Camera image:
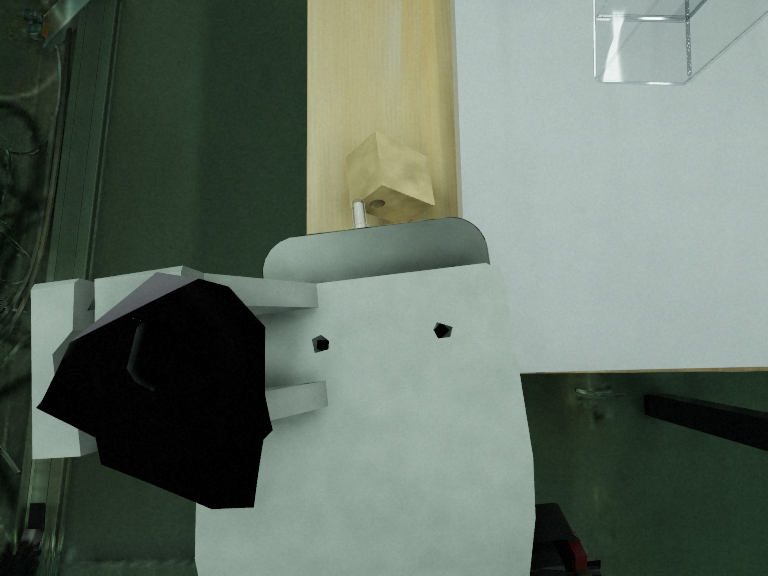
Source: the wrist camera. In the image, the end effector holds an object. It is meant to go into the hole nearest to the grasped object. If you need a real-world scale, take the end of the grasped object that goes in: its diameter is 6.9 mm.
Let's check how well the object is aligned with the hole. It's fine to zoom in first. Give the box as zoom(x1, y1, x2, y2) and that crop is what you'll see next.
zoom(290, 150, 390, 250)
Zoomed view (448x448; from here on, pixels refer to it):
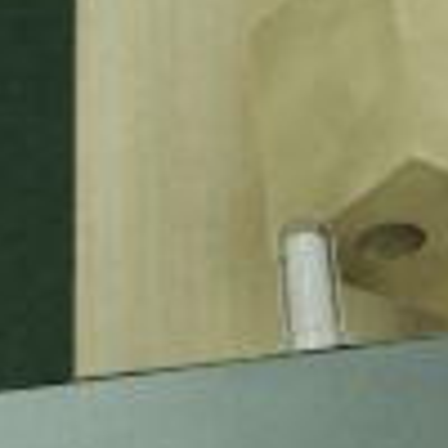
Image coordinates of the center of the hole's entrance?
(390, 241)
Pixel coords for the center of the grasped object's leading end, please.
(303, 229)
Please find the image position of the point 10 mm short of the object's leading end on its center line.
(310, 302)
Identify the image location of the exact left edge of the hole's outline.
(356, 245)
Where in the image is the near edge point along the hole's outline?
(389, 223)
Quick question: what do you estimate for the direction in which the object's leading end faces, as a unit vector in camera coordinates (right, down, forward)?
[-0.11, -0.90, 0.41]
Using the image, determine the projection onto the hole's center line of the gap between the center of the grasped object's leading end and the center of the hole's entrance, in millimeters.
0 mm
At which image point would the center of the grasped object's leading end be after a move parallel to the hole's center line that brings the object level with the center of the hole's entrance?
(302, 227)
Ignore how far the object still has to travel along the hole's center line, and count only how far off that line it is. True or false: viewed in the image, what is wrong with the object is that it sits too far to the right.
False
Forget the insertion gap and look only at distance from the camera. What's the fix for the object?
Move it away from the camera.
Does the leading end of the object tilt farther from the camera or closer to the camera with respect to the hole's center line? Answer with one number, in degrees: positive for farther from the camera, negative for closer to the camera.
4
